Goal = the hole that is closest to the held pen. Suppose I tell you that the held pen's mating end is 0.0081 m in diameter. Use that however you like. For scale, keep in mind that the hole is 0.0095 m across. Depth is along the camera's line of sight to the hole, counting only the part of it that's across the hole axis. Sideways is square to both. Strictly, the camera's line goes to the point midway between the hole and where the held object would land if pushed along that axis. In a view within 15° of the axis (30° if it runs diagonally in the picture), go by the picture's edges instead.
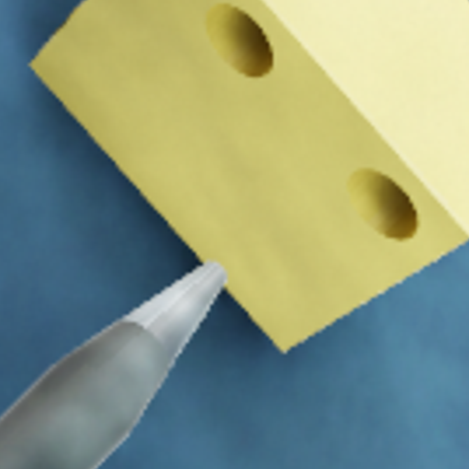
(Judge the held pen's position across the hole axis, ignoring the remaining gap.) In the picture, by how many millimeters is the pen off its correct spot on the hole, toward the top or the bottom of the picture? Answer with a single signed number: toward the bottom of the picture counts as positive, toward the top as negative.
-7.0 mm

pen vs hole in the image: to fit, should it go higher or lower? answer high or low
low

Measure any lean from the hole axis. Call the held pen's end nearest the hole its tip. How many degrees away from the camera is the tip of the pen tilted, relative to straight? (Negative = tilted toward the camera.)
6°

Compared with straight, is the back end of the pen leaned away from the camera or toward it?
Toward the camera

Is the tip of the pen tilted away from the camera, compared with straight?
Yes
